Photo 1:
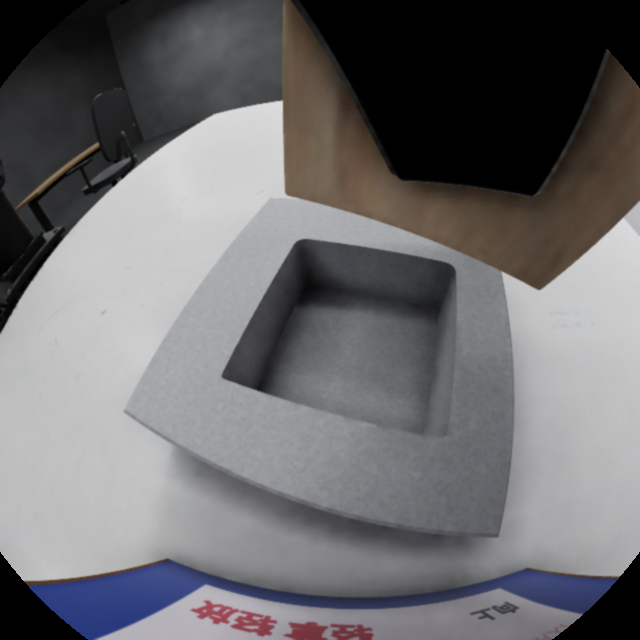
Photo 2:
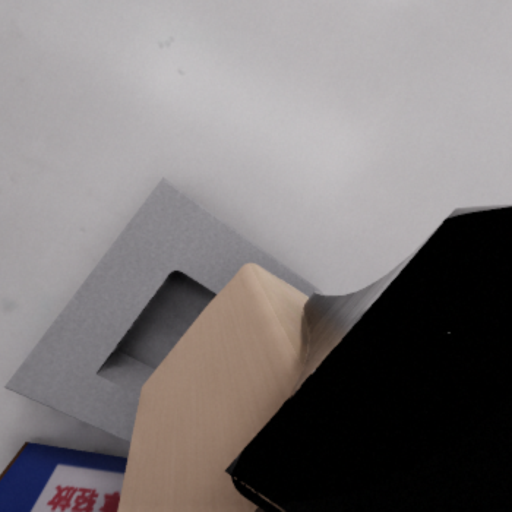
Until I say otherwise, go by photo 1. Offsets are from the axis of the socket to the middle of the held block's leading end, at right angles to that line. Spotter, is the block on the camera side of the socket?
No
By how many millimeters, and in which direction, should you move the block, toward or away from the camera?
25.8 mm toward the camera
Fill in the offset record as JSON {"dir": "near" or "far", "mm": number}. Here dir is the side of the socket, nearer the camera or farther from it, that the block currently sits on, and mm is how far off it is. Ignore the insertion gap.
{"dir": "far", "mm": 25.8}
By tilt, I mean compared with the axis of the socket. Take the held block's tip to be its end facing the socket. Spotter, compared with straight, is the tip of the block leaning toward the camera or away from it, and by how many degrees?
Away from the camera, 10°
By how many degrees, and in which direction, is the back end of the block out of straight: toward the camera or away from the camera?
10°, toward the camera
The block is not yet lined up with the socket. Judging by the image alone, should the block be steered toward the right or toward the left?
Toward the left
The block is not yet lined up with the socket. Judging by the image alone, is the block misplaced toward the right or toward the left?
Toward the right
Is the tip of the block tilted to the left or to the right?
The tip is tilted to the left.
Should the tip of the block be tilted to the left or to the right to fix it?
The tip should be tilted to the right.
